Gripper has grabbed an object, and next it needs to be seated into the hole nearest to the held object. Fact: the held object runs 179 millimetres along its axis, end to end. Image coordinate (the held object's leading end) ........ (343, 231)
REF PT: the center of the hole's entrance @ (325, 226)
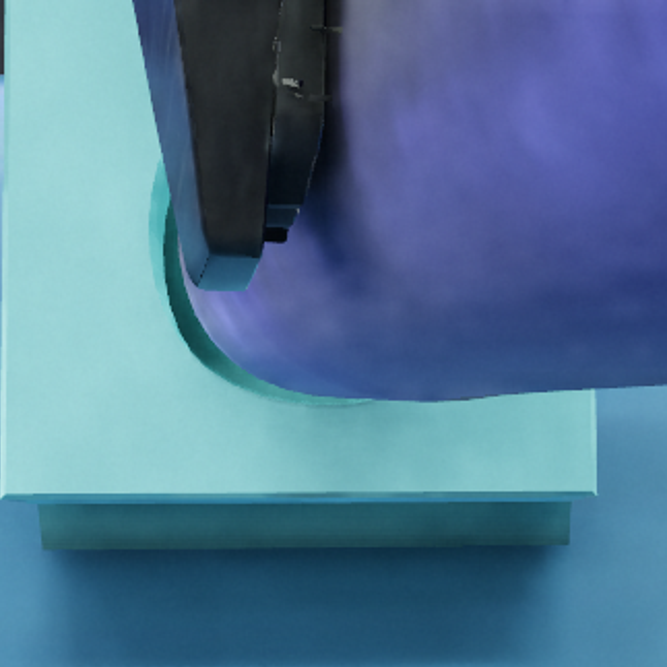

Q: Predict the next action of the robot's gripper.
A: Swing the object's rear end 9 deg to the left and 5 deg toward the top of the picture, pivoting on its leading end. Shift the object 0.2 cm to the left and 0.2 cm toward the top of the picture. Then slide it straight in.
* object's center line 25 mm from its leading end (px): (387, 207)
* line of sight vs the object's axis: 10 deg
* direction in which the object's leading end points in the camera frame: [-0.15, 0.01, 0.99]
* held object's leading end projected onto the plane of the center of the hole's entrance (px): (344, 248)
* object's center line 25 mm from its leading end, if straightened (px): (342, 183)
